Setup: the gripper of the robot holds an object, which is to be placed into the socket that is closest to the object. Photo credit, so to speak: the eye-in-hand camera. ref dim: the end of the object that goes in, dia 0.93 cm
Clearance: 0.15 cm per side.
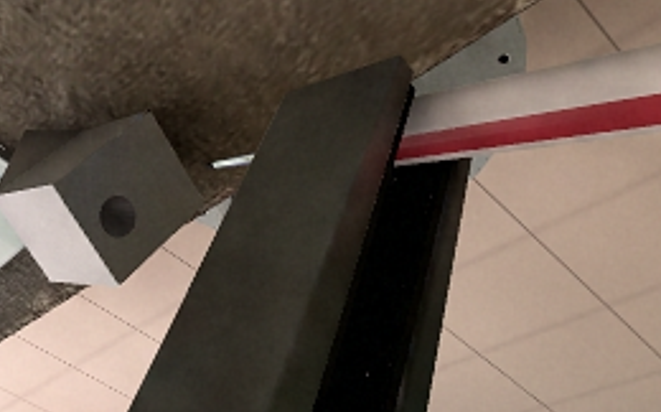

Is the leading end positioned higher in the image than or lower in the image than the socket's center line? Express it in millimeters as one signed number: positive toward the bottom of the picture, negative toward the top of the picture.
-9.8
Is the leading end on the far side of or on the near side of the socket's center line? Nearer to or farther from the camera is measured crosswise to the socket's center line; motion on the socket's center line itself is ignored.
Near side
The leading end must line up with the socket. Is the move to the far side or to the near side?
Far side
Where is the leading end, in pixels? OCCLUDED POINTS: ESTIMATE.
(207, 166)
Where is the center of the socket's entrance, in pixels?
(118, 216)
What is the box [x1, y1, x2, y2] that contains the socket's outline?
[99, 195, 135, 237]
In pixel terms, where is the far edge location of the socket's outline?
(135, 214)
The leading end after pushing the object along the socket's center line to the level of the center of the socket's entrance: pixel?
(99, 185)
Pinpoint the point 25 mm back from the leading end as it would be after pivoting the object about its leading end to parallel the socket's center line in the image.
(288, 152)
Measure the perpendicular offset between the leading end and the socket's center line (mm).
11.0
